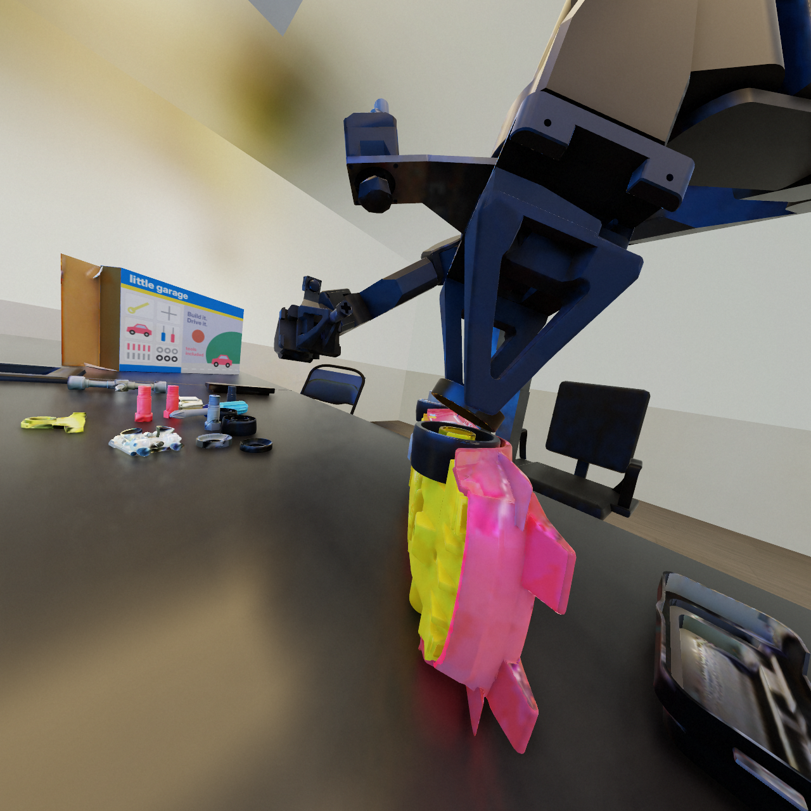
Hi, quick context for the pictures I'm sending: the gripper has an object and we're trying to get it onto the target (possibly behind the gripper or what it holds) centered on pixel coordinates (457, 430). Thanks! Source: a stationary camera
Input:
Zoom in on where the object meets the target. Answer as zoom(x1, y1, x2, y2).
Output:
zoom(410, 350, 520, 460)
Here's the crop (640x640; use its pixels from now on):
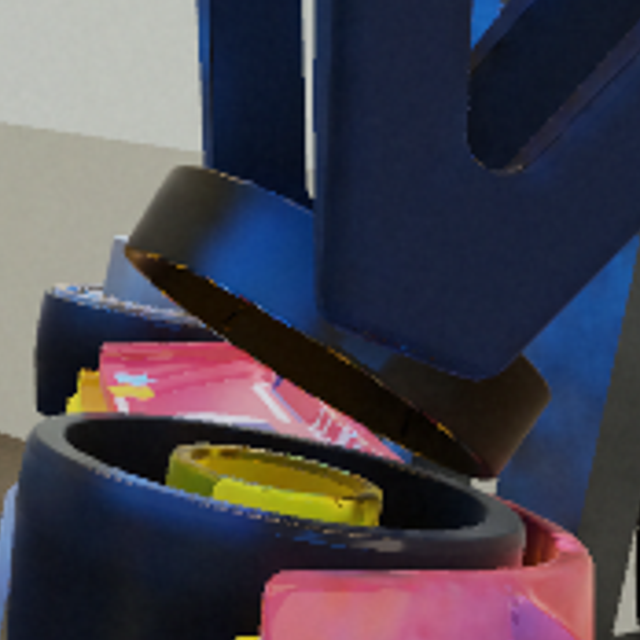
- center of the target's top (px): (276, 470)
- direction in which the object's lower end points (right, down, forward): [-0.55, 0.84, -0.02]
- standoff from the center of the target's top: 11.1 mm
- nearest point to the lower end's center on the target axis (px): (297, 356)
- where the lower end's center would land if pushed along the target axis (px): (278, 483)
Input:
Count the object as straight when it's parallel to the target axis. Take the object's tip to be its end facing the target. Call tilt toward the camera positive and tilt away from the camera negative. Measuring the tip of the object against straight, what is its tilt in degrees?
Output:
+14°
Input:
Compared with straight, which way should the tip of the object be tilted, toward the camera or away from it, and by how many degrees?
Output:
Away from the camera, 14°
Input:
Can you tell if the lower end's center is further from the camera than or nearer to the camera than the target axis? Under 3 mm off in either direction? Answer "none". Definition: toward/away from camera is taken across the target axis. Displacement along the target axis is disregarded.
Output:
nearer
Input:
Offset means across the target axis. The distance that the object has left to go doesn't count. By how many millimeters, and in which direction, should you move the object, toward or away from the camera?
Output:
6.1 mm away from the camera
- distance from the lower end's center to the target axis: 6.2 mm
